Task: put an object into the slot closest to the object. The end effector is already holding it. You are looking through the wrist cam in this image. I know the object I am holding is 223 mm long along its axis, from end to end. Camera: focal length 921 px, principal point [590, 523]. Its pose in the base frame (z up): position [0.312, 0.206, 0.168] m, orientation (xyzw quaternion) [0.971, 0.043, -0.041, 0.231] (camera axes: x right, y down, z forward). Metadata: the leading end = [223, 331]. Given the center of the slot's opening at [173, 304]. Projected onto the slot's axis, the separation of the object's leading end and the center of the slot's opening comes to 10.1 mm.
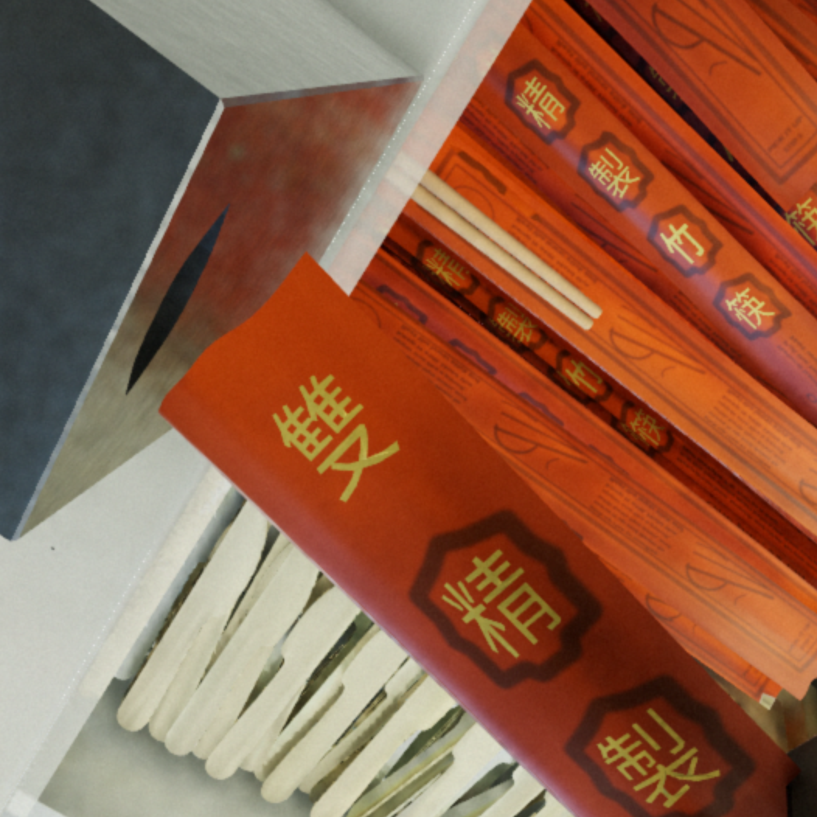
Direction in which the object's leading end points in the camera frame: [-0.68, -0.72, -0.17]
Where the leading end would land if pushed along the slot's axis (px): [141, 274]
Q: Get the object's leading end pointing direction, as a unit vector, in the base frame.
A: [-0.74, 0.67, -0.10]
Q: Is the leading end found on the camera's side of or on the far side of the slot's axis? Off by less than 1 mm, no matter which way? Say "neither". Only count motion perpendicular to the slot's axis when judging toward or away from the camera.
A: Camera's side
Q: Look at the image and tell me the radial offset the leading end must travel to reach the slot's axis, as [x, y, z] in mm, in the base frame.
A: [-4.4, -6.8, -13.5]
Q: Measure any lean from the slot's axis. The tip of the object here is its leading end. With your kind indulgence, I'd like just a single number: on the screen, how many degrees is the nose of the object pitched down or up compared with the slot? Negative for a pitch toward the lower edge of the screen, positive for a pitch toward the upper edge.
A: +11°
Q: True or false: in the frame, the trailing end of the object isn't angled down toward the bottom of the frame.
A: False
